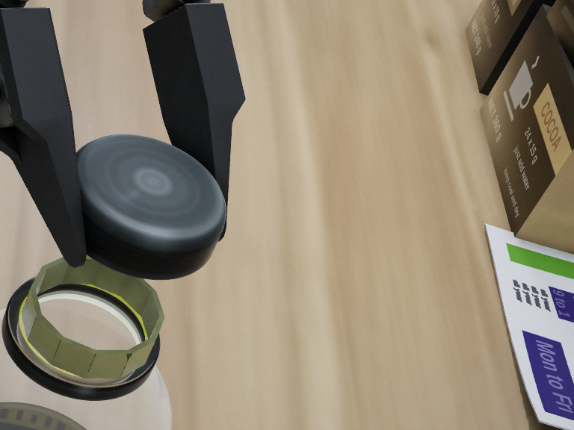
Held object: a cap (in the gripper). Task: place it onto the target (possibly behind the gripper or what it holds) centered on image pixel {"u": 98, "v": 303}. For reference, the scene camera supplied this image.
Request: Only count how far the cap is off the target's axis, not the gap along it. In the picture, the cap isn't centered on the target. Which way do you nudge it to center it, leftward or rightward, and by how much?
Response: Leftward, 1.1 mm

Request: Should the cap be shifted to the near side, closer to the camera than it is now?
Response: Yes

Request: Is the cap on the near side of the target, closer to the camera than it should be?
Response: No

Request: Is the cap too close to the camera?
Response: No.
